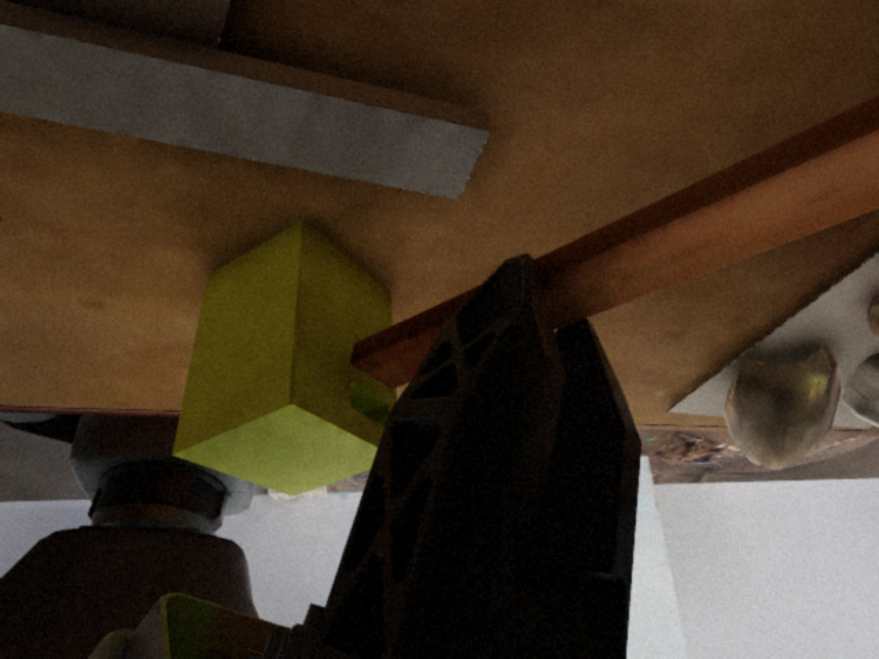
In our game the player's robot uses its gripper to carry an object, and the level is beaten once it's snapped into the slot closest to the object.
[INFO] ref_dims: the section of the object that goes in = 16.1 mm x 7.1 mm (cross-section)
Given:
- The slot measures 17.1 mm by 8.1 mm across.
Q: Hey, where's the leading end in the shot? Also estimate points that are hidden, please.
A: [374, 366]

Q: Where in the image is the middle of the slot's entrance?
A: [370, 405]

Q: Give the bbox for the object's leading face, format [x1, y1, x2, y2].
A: [349, 341, 397, 390]

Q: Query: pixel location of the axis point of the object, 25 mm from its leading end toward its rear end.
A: [441, 338]

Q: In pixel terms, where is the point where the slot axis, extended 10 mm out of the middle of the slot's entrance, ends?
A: [400, 393]

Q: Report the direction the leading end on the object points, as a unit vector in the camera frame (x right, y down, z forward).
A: [-0.73, 0.32, 0.60]

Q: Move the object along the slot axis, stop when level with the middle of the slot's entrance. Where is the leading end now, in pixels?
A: [359, 372]

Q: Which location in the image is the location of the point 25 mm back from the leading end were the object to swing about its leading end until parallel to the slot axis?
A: [452, 332]

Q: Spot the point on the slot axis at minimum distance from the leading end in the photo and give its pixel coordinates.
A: [385, 399]

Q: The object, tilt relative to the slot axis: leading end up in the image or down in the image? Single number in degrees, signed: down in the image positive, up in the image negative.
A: -1

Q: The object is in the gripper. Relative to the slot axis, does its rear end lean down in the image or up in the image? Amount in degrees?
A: 1° down

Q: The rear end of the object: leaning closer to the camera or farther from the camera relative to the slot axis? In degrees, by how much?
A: 14° closer

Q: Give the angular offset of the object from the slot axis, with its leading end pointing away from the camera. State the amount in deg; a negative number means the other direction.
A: +14

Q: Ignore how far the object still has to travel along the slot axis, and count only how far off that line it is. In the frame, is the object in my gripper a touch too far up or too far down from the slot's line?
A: up

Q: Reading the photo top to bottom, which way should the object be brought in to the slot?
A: Toward the bottom

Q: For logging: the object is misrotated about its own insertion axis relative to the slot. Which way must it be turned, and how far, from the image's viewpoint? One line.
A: counterclockwise 7 degrees

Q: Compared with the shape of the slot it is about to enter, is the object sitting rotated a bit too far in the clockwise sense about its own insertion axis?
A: Yes

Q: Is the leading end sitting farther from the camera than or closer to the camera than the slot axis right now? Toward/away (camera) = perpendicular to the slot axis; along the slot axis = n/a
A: farther

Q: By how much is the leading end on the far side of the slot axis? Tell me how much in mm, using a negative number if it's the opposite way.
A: +1.2

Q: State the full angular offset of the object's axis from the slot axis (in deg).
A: 14
